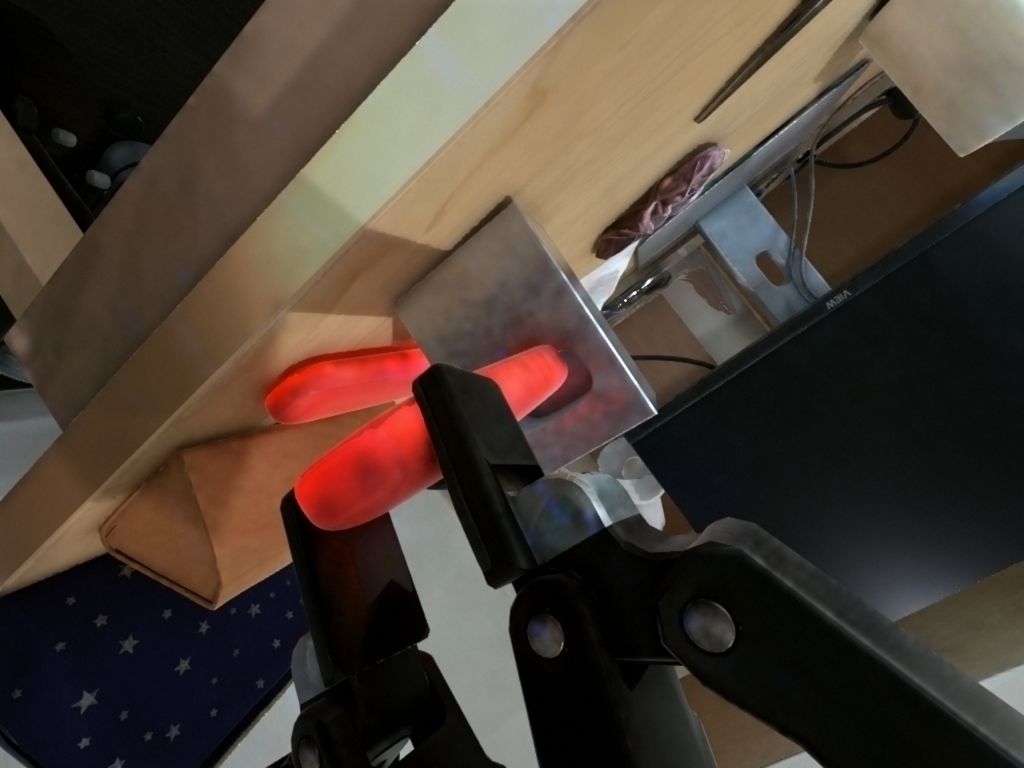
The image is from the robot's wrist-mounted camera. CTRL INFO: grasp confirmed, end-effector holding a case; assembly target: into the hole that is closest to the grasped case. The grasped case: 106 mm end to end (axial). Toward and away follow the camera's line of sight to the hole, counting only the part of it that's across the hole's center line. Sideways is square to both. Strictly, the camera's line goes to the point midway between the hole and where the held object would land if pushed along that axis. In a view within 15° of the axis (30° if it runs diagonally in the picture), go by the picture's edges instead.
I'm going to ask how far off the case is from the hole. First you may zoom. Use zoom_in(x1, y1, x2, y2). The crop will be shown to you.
zoom_in(180, 230, 610, 660)
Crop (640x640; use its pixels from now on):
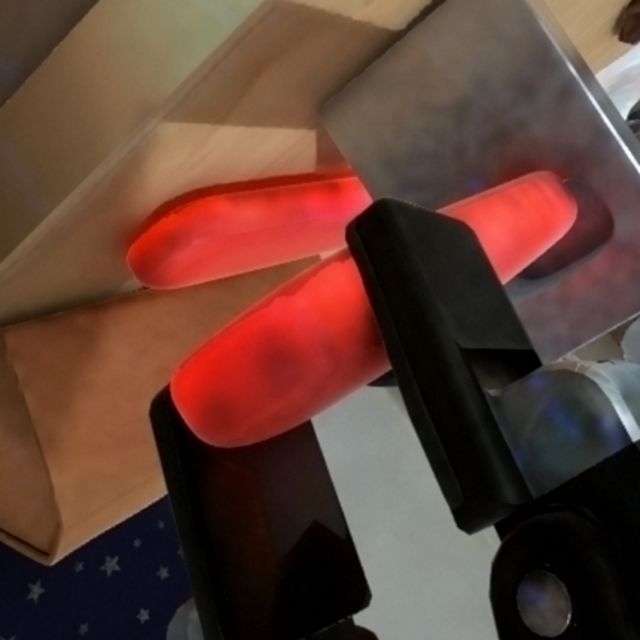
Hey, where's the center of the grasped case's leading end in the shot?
(503, 232)
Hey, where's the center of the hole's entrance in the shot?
(533, 246)
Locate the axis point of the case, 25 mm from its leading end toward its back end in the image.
(474, 249)
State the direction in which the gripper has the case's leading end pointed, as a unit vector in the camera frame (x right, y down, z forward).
[0.28, -0.15, 0.95]
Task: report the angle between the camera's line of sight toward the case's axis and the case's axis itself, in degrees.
18
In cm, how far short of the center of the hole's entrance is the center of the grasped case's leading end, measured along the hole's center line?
0.6 cm
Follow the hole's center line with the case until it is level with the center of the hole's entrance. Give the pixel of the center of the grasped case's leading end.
(510, 229)
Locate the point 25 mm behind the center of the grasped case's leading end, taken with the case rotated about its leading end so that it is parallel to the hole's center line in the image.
(473, 247)
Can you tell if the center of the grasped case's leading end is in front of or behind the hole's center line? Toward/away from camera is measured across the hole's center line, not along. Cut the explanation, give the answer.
behind
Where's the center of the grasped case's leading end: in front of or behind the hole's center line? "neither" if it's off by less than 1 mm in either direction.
behind
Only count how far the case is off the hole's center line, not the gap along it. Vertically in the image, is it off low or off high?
High
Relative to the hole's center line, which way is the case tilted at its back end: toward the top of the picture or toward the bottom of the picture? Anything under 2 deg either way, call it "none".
none
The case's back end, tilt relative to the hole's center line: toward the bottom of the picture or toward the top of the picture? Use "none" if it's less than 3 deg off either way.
none
